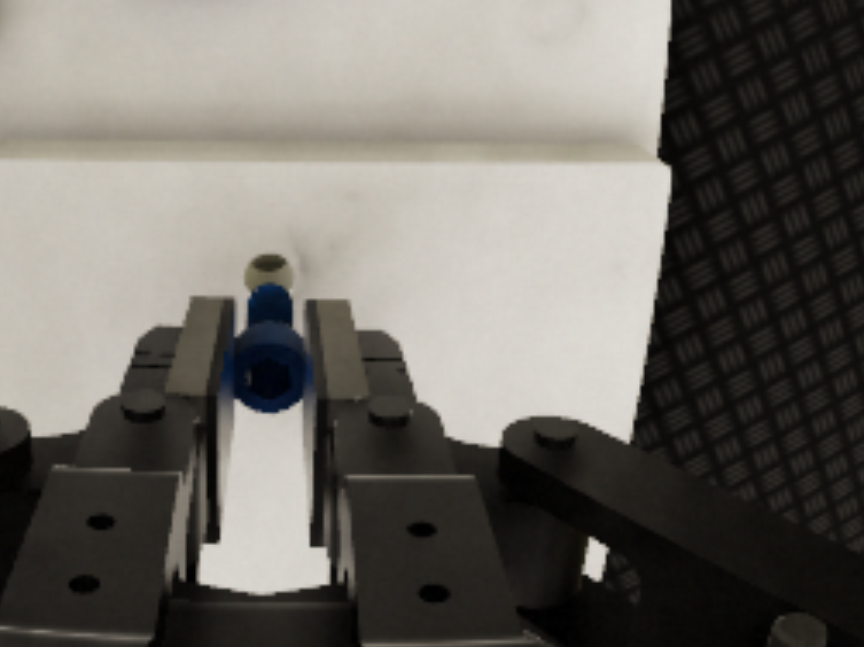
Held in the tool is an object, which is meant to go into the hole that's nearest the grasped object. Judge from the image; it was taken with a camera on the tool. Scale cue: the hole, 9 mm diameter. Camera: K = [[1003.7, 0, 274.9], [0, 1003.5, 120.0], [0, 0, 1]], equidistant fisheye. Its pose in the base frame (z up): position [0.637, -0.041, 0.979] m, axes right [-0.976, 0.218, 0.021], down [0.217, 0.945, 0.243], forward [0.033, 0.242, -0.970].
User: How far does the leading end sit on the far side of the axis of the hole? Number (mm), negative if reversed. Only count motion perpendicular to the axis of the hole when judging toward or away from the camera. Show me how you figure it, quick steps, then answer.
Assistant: Leading end at [269, 302], hole at [269, 277]
Gap along the axis ≈ 7.6 mm
Pushed straight in, it lands at [269, 285]
Its miss has a component of 8.2 px farther from the camera
Scale that way ≈ 5.02 px/mm
Offset = 8.2 / 5.02 = 1.6 mm
Answer: 1.6
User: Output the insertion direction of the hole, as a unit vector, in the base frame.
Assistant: [0.00, 0.00, -1.00]
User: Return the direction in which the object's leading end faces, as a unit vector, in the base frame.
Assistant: [-0.02, 0.00, -1.00]
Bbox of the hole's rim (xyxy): [244, 254, 293, 299]
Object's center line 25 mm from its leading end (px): [269, 370]
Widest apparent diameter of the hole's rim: 49 px
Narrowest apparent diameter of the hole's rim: 45 px
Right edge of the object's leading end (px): [292, 302]
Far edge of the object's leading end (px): [270, 323]
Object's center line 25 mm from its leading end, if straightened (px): [272, 369]
